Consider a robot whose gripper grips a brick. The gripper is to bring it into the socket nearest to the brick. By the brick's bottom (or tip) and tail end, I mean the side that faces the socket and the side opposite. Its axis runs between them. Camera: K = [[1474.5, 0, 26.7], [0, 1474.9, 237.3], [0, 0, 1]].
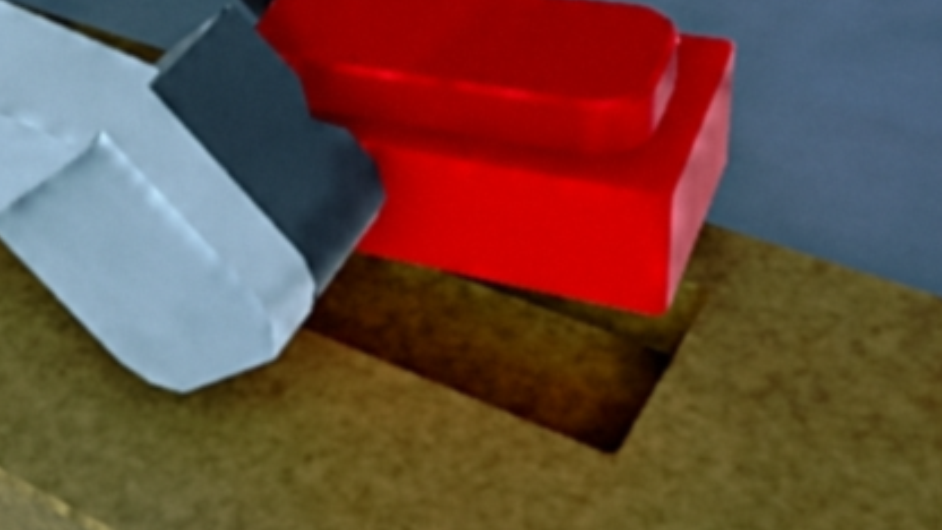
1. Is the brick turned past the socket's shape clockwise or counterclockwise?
counterclockwise
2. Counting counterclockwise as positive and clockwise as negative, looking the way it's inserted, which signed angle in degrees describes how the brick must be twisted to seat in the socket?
-7°
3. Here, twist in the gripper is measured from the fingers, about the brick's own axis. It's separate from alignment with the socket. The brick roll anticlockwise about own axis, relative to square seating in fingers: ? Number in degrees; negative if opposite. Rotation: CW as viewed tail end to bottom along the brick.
6
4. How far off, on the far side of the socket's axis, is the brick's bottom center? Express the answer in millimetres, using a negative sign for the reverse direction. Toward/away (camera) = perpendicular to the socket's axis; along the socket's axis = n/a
0
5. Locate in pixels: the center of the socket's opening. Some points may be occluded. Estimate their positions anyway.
(448, 288)
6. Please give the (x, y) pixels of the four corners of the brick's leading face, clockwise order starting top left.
(304, 89), (728, 157), (664, 319), (215, 221)
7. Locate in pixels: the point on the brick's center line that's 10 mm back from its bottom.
(455, 79)
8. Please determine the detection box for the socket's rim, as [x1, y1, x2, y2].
[205, 155, 712, 457]
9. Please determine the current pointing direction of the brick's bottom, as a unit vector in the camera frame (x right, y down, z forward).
[0.24, 0.72, 0.65]
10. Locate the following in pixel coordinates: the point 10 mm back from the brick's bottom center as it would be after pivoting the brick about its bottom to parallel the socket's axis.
(467, 81)
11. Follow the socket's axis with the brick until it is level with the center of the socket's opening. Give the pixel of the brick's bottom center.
(458, 293)
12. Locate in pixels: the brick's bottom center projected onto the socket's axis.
(452, 185)
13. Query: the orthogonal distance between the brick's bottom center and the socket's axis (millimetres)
1 mm
